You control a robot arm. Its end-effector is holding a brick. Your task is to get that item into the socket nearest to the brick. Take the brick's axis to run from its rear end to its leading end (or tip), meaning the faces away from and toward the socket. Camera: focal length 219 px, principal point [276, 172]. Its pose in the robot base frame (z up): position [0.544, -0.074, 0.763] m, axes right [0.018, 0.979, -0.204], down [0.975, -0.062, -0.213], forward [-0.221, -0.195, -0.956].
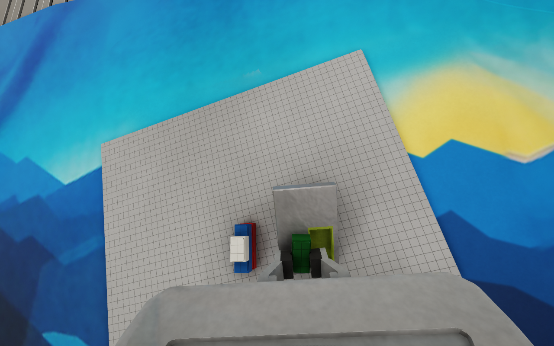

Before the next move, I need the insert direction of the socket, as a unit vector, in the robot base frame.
[-0.44, -0.14, -0.89]
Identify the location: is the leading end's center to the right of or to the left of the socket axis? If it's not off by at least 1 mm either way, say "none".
Left
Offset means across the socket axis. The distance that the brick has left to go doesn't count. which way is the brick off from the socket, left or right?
left
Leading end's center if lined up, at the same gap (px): [321, 248]
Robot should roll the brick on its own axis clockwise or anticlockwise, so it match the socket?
anticlockwise
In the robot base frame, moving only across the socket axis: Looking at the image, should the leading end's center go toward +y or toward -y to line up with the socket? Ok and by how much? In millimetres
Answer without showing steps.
+y, 19.0 mm
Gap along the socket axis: 1.5 mm
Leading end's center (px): [300, 250]
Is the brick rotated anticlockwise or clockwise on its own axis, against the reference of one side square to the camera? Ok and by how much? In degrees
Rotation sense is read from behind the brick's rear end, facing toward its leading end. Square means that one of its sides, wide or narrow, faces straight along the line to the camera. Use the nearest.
Clockwise, 7.4 degrees
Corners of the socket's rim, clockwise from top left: [309, 229], [331, 228], [333, 263], [311, 265]
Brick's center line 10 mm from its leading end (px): [301, 256]
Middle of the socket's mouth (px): [321, 247]
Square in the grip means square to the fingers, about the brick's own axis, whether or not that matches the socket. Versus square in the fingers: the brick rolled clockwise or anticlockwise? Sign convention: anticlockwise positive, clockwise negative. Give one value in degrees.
-5.7
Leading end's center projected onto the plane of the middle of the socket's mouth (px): [300, 249]
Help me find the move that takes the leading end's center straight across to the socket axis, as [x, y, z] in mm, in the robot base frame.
[-1.7, 19.0, -2.1]
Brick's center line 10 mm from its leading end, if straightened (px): [301, 256]
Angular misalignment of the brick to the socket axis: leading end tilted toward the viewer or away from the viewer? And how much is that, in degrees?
Away, 0.3 degrees
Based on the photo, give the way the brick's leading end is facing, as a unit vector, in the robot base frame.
[-0.43, -0.14, -0.89]
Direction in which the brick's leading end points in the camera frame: [0.04, -0.22, 0.97]
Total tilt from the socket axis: 0.3 degrees
